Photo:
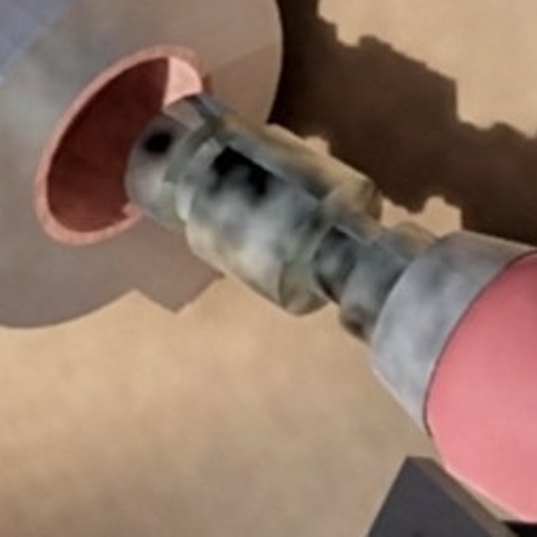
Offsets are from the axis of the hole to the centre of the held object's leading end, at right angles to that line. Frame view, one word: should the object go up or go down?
down
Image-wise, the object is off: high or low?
High
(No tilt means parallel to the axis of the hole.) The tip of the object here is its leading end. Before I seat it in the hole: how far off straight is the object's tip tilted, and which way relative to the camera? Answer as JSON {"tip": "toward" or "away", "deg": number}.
{"tip": "away", "deg": 2}
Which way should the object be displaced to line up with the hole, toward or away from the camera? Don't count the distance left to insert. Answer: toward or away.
toward
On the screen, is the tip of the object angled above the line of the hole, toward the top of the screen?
No
